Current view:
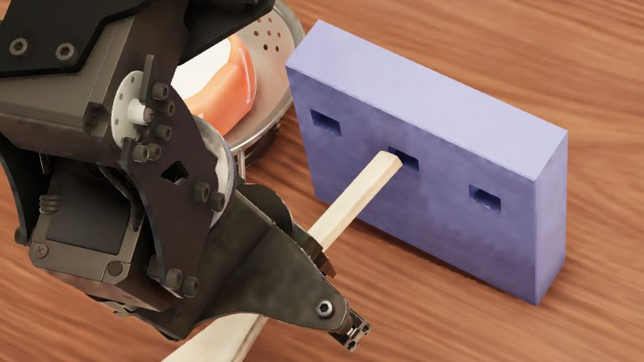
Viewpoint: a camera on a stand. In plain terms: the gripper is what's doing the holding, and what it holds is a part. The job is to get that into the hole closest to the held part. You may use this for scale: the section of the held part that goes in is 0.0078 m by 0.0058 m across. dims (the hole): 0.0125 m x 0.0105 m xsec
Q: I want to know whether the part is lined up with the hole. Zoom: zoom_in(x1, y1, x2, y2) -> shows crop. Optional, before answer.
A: zoom_in(330, 90, 470, 230)
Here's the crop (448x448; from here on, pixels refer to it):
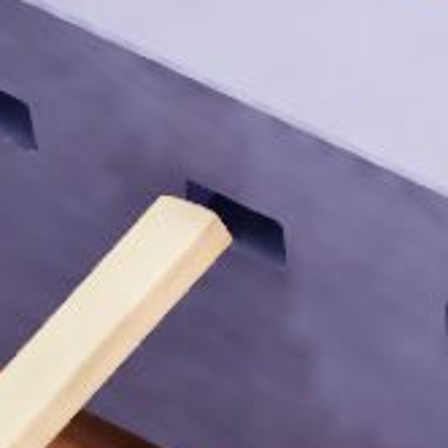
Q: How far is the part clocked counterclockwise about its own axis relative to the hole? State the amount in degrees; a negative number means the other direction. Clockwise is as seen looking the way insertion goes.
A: 14
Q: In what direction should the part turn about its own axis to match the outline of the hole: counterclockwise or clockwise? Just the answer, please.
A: clockwise
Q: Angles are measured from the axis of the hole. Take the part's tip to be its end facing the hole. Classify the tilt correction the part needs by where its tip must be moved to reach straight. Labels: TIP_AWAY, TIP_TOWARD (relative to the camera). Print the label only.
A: TIP_AWAY
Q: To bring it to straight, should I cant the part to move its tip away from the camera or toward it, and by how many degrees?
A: Tip away from the camera, 11°
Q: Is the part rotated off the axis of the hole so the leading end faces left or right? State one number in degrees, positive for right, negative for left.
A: 6
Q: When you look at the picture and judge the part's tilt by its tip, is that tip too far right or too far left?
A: The tip is too far right.
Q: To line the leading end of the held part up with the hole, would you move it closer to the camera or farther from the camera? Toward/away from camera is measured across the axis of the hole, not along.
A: farther
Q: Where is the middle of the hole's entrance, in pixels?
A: x=236, y=226
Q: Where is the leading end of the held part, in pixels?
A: x=203, y=212
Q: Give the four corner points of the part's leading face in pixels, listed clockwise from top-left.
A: x=170, y=183, x=218, y=212, x=235, y=240, x=188, y=212
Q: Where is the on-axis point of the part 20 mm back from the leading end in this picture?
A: x=81, y=346
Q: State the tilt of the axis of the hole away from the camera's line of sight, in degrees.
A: 65
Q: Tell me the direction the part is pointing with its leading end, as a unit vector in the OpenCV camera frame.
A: [0.66, -0.73, 0.20]
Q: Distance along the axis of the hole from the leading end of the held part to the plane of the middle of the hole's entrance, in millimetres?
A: 2.1 mm
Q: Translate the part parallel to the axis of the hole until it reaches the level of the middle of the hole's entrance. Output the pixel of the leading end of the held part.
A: x=213, y=197
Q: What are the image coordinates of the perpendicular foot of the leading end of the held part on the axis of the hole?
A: x=226, y=240
